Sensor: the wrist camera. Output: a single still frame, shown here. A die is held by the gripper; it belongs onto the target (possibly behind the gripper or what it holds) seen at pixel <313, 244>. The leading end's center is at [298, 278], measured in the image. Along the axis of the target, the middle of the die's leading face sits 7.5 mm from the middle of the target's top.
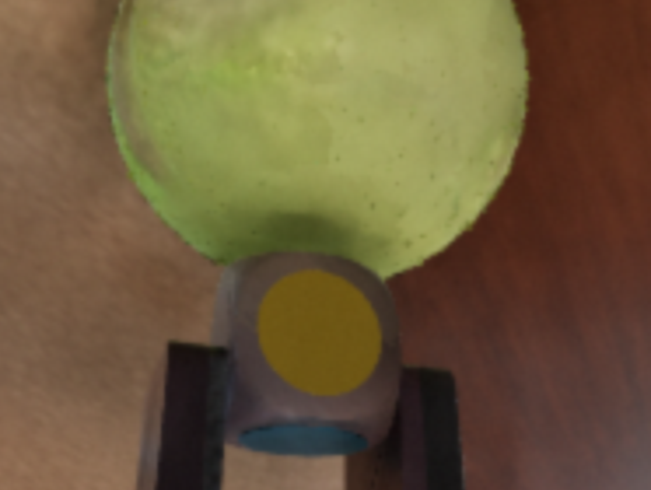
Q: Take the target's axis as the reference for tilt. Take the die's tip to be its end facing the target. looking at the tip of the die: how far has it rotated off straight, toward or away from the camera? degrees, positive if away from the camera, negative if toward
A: -15°

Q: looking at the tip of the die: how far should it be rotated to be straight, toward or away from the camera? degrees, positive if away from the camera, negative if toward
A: +15°

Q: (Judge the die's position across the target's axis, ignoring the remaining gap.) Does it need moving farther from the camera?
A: Yes.

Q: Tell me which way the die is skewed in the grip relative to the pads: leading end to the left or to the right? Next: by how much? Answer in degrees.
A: 1 degree left

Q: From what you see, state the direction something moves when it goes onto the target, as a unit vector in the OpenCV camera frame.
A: [0.02, -0.65, 0.76]

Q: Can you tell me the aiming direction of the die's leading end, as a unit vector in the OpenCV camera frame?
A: [0.02, -0.82, 0.57]

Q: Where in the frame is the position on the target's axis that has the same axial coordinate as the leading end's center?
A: [312, 291]

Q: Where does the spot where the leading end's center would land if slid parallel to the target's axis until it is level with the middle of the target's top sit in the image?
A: [299, 230]

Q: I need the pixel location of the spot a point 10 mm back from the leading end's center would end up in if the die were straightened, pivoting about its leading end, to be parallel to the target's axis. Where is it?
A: [296, 348]

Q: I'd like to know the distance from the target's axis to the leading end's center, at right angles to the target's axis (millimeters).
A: 3
